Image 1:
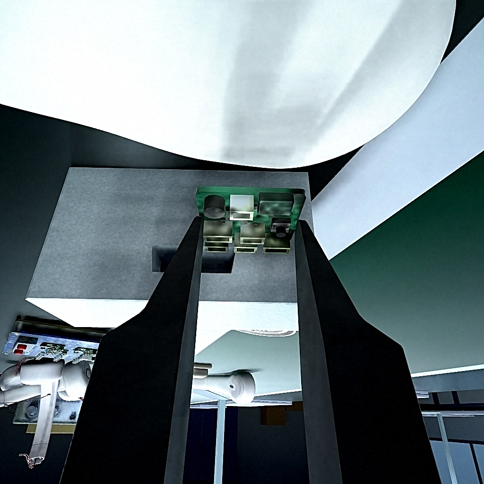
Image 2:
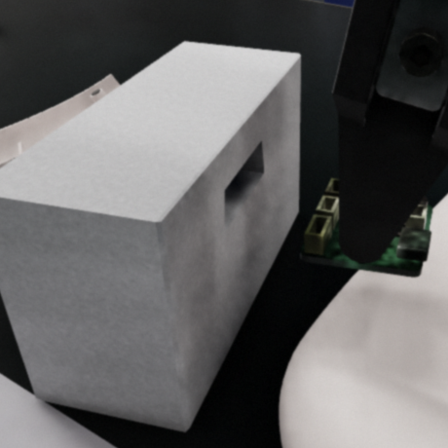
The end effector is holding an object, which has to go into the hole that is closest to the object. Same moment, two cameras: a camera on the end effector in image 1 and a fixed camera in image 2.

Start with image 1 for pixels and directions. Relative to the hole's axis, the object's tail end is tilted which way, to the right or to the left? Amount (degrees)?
1 degree right
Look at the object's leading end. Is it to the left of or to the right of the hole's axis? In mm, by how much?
16.7 mm right
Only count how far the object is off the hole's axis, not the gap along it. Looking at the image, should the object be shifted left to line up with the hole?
Yes
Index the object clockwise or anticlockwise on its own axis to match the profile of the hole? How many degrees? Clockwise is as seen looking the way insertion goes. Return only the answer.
0 degrees
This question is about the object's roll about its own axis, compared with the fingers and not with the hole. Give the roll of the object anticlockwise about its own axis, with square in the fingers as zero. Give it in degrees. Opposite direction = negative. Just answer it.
1
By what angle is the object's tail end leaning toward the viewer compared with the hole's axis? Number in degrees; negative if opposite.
2
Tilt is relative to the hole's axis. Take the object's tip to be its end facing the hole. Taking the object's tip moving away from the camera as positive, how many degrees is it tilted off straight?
2°
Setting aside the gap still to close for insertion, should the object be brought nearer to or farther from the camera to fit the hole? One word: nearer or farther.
farther
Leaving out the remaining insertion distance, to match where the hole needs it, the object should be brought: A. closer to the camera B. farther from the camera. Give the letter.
B
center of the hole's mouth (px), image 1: [192, 259]
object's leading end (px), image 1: [247, 245]
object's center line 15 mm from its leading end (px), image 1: [249, 217]
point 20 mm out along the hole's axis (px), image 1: [184, 229]
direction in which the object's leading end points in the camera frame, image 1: [-0.03, 0.44, 0.90]
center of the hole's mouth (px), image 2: [245, 182]
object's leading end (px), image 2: [314, 215]
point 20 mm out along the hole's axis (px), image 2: [328, 194]
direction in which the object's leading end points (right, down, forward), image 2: [-0.97, -0.13, 0.20]
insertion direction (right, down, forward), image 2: [-0.97, -0.15, 0.17]
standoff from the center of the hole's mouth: 20.9 mm
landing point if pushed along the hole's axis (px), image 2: [216, 200]
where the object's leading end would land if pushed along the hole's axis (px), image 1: [245, 274]
